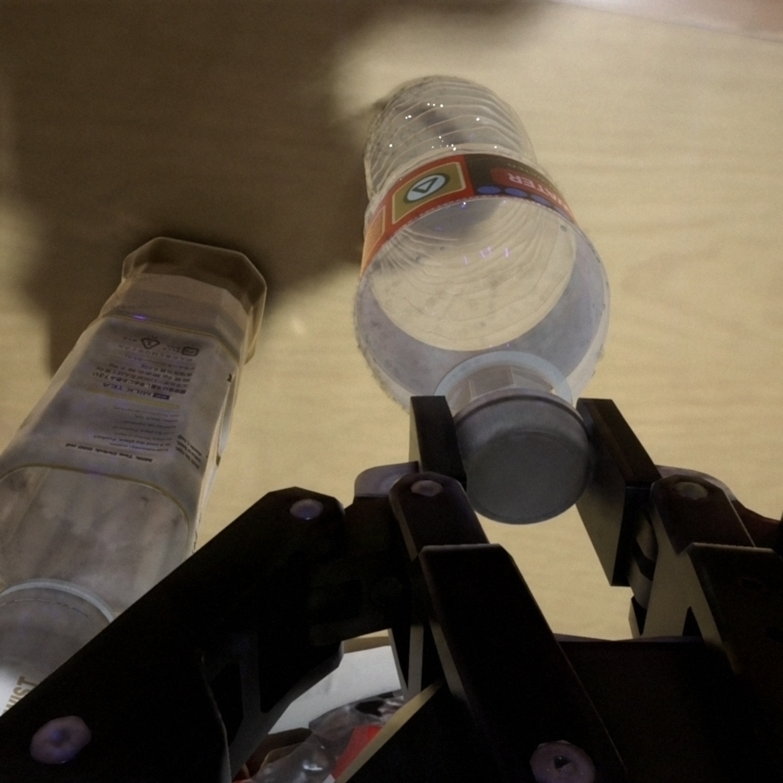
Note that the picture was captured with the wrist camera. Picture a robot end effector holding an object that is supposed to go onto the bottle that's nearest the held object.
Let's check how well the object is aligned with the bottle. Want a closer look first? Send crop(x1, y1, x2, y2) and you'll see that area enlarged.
crop(420, 280, 650, 510)
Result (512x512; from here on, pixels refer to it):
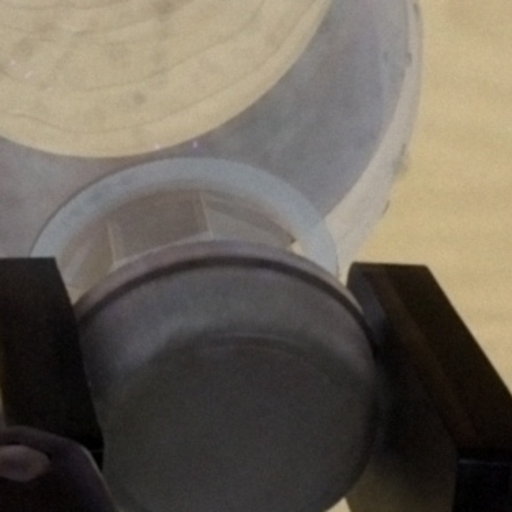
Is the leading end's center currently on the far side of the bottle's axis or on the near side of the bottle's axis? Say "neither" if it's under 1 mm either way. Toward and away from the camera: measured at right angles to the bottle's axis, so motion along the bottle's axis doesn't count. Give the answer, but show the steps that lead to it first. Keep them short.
Leading end at (207, 366), bottle at (197, 338)
Gap along the axis ≈ 7.5 mm
Pushed straight on, it lands at (196, 319)
Its miss has a component of 18.8 px to the near side
Scale that way ≈ 8.46 px/mm
Offset = 18.8 / 8.46 = 2.2 mm
So: Near side
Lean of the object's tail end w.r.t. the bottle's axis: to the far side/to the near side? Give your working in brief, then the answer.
Leading end at (207, 366)
10 mm back along its center line: (224, 433)
If it were straight, that would be at (223, 435)
The difference has a component of 2.3 px to the near side
At about 8.94 px/mm, that's 2.3 / 8.94 = 0.3 mm
Its tail end leans asin(0.3 / 10) = 2° that way, so its leading end points to the far side
So: Near side
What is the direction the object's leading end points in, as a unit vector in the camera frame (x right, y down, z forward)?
[-0.01, -0.52, 0.85]
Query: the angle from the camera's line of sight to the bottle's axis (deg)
37°
